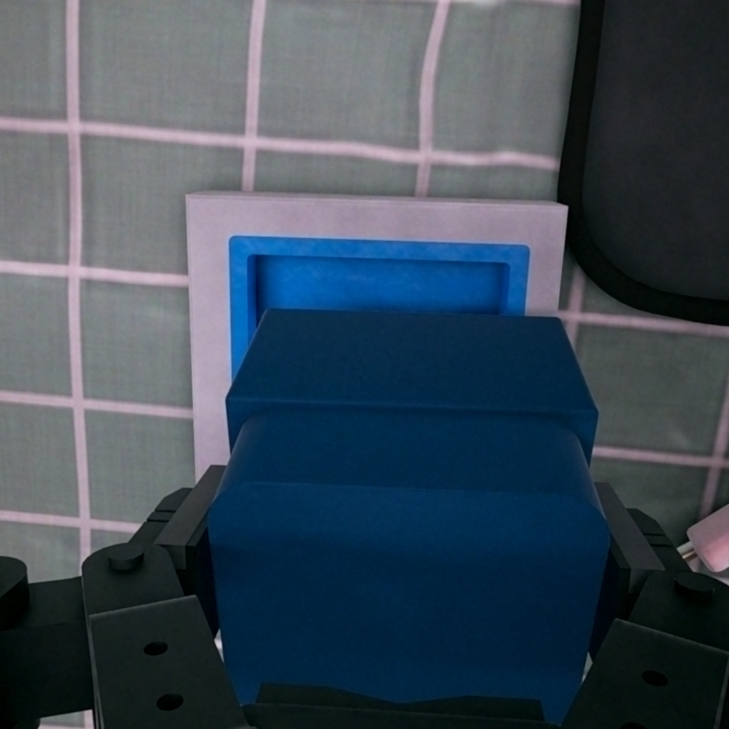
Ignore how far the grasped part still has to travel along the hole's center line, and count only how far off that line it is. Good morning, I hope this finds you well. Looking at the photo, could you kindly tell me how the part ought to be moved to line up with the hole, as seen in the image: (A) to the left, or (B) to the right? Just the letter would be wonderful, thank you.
A
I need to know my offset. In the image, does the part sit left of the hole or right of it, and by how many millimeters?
Right of it, 8 mm
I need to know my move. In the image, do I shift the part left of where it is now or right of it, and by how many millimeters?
Left of it, 8 mm
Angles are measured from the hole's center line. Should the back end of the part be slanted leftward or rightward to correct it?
It should be slanted rightward.
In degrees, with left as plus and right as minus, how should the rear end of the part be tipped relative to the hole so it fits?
-2°
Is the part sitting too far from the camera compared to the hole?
Yes
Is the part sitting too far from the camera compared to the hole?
Yes
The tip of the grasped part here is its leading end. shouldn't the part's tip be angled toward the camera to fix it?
no
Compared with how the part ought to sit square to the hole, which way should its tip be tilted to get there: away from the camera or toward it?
Away from the camera
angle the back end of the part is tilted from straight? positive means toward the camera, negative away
-12°
